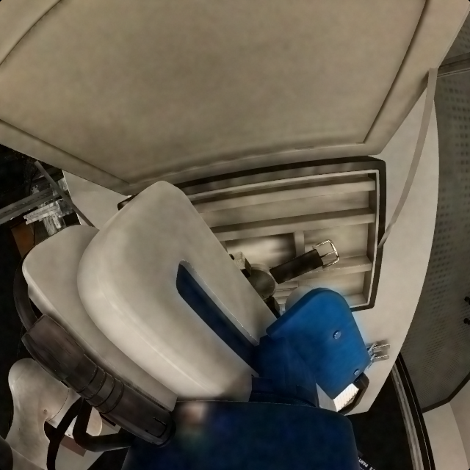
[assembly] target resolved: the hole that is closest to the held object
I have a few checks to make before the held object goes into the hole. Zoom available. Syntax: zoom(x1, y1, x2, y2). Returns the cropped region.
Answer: zoom(210, 180, 340, 310)
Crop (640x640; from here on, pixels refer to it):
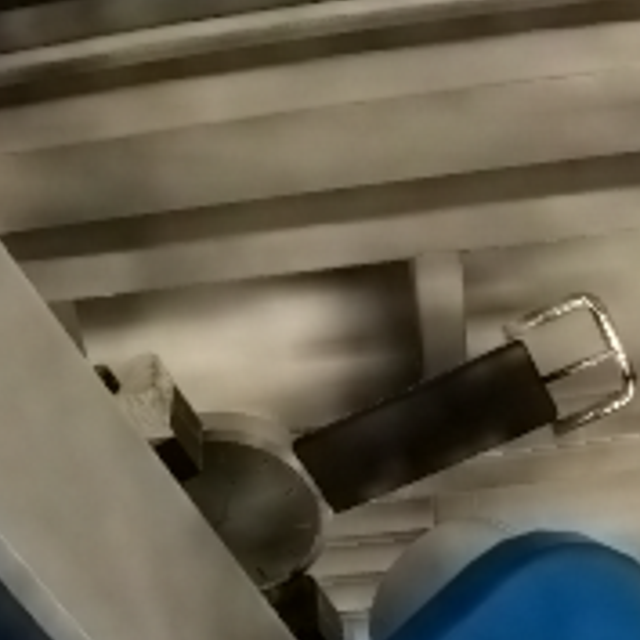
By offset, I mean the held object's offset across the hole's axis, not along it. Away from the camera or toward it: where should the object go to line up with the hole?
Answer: Toward it
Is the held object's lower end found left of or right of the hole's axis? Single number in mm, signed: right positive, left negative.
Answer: -0.6
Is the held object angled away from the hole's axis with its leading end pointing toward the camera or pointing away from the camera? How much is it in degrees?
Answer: toward, 1 deg
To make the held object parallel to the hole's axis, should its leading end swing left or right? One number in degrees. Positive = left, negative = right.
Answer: 2
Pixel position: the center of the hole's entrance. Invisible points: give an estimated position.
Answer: [243, 385]
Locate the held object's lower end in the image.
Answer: [228, 491]
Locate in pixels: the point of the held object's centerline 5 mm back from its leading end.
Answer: [224, 510]
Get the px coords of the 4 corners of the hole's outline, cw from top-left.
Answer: [44, 303], [413, 258], [432, 462], [94, 494]
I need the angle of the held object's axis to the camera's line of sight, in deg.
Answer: 37 deg
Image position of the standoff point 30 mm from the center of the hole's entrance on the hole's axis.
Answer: [233, 477]
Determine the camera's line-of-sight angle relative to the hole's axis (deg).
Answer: 31 deg
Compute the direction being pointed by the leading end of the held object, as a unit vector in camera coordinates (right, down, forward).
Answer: [0.19, -0.43, 0.88]
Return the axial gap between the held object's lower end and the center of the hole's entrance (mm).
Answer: 31.3 mm
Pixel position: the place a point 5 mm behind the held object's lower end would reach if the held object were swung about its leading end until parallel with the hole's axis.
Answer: [226, 509]
